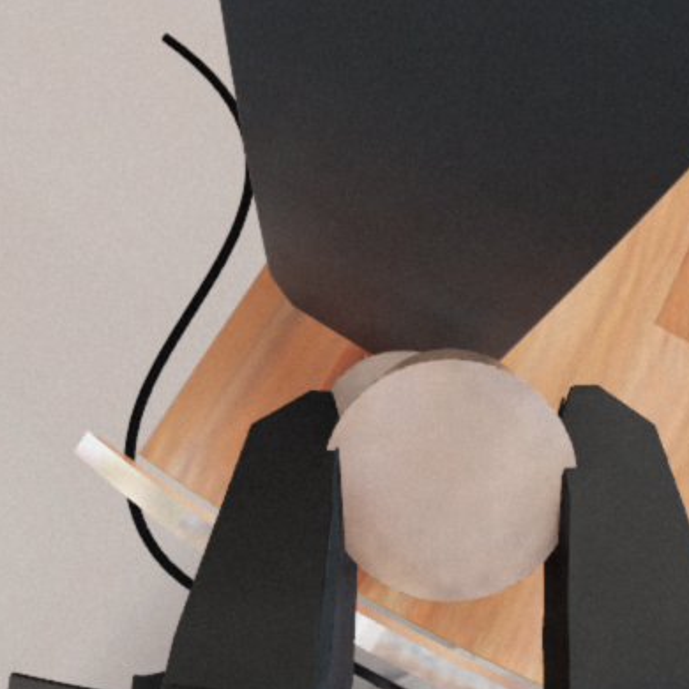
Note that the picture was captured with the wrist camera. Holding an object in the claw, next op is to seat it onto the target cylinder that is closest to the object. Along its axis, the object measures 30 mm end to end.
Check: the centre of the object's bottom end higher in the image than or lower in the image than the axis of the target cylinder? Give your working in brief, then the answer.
Leading end at (449, 445), target cylinder at (404, 436)
Gap along the axis ≈ 16.0 mm
Pushed straight on, it lands at (435, 452)
Its miss has a component of 15.3 px down in the image
Scale that way ≈ 6.01 px/mm
Offset = 15.3 / 6.01 = 2.5 mm
Final answer: lower
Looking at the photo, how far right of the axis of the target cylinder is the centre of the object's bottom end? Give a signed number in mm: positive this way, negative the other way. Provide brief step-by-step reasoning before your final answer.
Leading end at (449, 445), target cylinder at (404, 436)
Gap along the axis ≈ 16.0 mm
Pushed straight on, it lands at (435, 452)
Its miss has a component of 31.0 px right
Scale that way ≈ 6.16 px/mm
Offset = 31.0 / 6.16 = 5.0 mm
Final answer: +5.0
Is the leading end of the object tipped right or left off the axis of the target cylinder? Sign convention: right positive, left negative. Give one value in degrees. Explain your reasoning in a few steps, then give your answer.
Leading end at (449, 445)
20 mm back along its center line: (449, 468)
If it were straight, that would be at (472, 433)
The difference has a component of 22.2 px left
At about 8.07 px/mm, that's 22.2 / 8.07 = 2.8 mm
Its rear end leans asin(2.8 / 20) = 8° that way, so its leading end points right
Final answer: +8
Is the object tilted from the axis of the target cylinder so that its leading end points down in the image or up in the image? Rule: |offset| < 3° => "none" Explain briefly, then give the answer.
Leading end at (449, 445)
20 mm back along its center line: (449, 468)
If it were straight, that would be at (472, 433)
The difference has a component of 35.0 px down in the image
At about 7.92 px/mm, that's 35.0 / 7.92 = 4.4 mm
Its rear end leans asin(4.4 / 20) = 13° that way, so its leading end points up in the image
Final answer: up
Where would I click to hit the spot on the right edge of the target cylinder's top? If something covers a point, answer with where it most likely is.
(494, 436)
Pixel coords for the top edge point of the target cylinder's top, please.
(405, 349)
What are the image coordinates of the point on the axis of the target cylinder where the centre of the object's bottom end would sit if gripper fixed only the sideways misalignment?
(414, 427)
